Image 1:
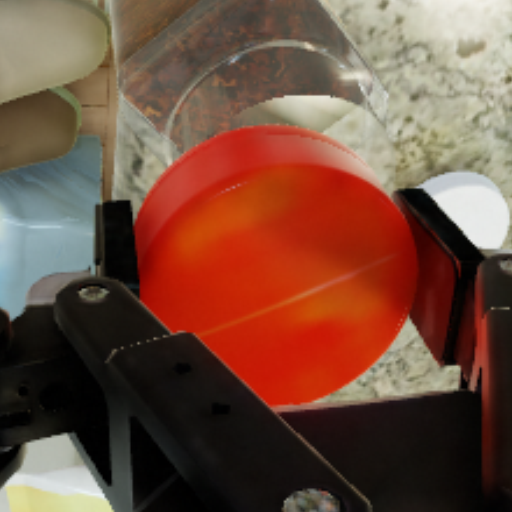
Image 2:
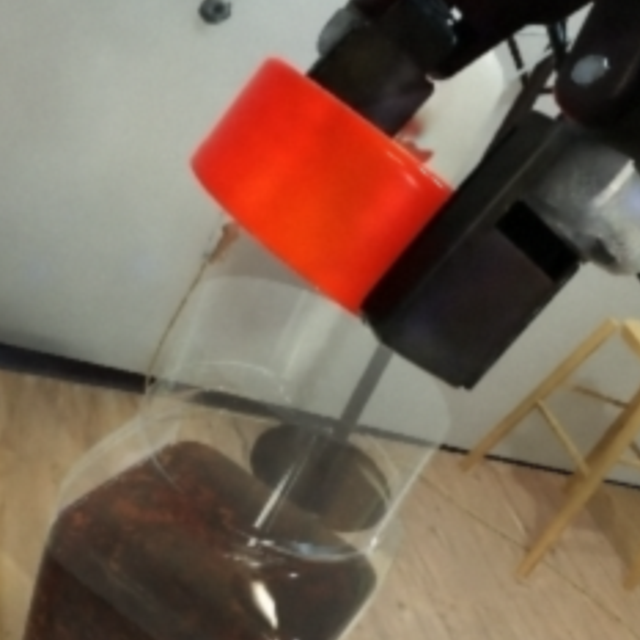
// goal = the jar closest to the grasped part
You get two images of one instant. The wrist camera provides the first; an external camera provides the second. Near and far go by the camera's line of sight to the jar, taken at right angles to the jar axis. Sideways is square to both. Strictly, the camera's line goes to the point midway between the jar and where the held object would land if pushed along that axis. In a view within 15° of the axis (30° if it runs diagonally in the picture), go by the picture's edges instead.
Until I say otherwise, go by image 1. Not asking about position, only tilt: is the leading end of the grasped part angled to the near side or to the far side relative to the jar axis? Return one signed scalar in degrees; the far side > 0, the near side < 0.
13

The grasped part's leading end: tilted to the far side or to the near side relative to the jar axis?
Far side

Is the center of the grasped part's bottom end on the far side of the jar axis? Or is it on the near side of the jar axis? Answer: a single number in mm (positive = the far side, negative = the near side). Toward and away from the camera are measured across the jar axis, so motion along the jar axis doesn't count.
0
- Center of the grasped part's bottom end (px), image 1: (262, 247)
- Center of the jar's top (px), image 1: (290, 190)
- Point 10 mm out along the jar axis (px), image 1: (301, 219)
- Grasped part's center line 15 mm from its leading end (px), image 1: (276, 282)
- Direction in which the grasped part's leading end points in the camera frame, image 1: [-0.03, -0.37, 0.93]
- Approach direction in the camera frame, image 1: [-0.07, -0.57, 0.82]
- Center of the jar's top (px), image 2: (323, 354)
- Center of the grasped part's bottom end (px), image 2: (323, 254)
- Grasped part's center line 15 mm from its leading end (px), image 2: (378, 185)
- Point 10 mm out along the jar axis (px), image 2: (349, 306)
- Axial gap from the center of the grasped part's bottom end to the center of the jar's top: 14 mm
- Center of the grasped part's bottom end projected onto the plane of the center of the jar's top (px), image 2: (289, 322)
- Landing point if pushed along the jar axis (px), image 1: (250, 205)

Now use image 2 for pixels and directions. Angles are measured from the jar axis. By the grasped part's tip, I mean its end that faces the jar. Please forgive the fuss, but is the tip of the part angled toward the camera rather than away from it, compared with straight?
Yes
